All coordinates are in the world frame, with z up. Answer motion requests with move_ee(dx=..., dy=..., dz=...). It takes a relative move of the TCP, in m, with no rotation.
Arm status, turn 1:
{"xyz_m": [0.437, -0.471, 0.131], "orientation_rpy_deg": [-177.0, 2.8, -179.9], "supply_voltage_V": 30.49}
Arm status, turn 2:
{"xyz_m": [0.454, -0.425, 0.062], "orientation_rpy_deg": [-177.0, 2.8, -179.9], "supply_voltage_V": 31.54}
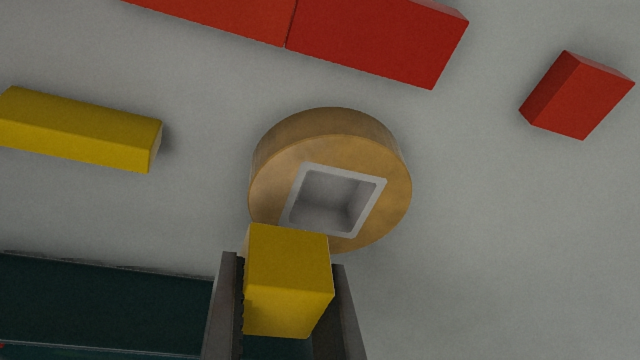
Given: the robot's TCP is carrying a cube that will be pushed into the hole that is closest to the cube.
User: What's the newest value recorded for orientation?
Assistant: [-177.0, 2.8, -179.9]
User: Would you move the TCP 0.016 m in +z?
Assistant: move_ee(dx=0.000, dy=0.000, dz=0.016)
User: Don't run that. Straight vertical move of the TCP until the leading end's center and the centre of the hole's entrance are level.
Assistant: move_ee(dx=0.000, dy=0.000, dz=-0.028)
